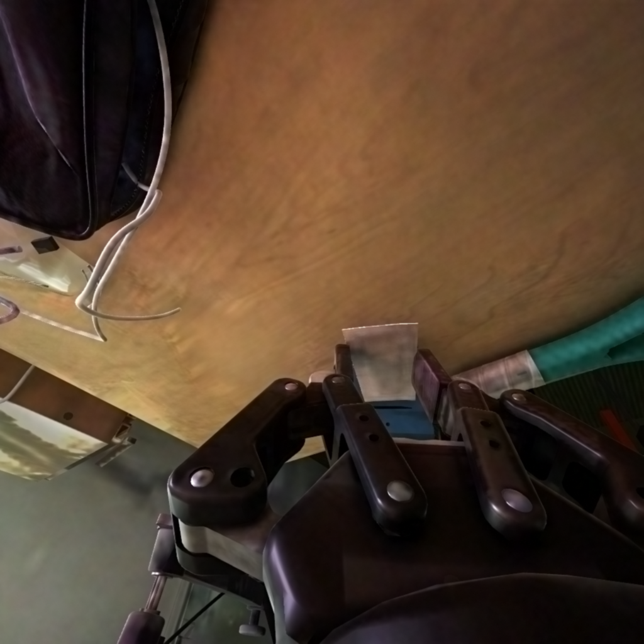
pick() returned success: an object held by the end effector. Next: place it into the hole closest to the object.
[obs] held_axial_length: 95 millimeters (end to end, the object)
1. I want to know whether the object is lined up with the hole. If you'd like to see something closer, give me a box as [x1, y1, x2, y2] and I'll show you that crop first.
[280, 250, 510, 480]
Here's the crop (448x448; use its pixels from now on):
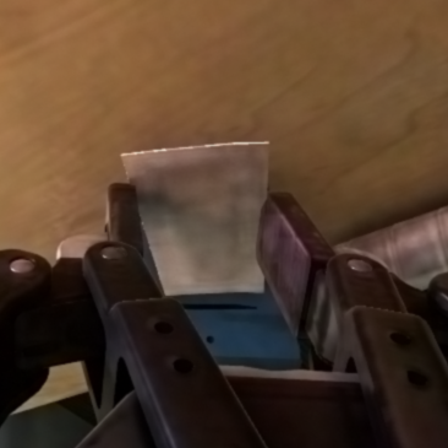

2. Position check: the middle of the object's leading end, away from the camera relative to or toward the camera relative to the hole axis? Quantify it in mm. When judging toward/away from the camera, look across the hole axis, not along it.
toward, 2.6 mm

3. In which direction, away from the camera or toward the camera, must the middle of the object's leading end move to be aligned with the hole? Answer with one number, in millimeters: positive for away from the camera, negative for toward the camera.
+2.6

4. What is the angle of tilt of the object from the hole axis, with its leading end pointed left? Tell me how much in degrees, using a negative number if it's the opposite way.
-5

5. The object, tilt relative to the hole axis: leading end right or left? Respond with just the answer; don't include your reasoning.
right

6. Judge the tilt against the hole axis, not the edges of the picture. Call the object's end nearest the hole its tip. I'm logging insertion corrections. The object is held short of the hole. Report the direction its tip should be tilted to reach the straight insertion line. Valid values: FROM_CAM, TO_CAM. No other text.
TO_CAM

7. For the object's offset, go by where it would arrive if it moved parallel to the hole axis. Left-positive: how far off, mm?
-1.7 mm
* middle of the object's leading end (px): (213, 293)
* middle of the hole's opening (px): (208, 306)
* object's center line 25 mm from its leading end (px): (209, 265)
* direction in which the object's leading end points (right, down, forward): [0.23, 0.57, 0.79]
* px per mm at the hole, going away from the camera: 2.2
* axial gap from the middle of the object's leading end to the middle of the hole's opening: 13.3 mm
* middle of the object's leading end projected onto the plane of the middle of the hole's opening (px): (212, 313)
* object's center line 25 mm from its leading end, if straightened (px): (216, 250)
